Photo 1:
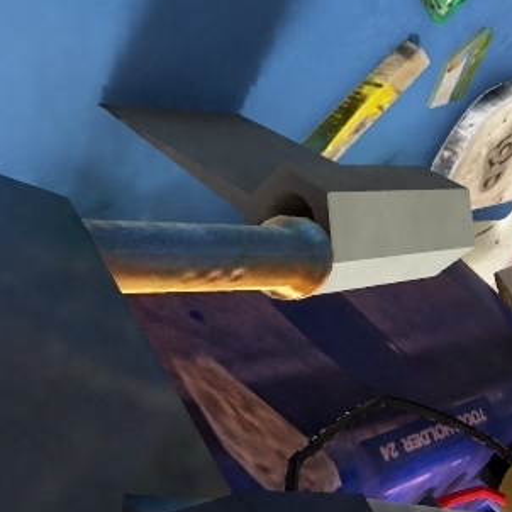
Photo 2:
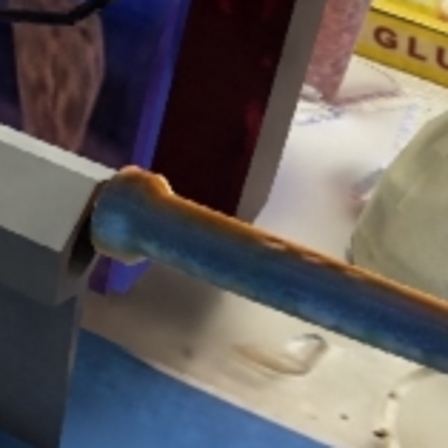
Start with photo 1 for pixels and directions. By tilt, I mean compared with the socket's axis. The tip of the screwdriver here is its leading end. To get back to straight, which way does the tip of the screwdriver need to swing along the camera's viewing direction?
Toward the camera
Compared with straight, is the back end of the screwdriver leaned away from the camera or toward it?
Toward the camera
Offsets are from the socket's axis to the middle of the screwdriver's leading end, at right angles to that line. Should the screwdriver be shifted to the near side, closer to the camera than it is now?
No
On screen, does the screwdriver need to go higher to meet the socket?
Yes
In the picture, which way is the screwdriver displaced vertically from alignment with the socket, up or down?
Down
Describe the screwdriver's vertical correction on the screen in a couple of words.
Move it up
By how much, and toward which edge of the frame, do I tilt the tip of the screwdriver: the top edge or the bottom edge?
3.3° toward the top edge
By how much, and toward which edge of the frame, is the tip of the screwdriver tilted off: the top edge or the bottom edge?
3.3° toward the bottom edge
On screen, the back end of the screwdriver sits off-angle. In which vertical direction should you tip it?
Down
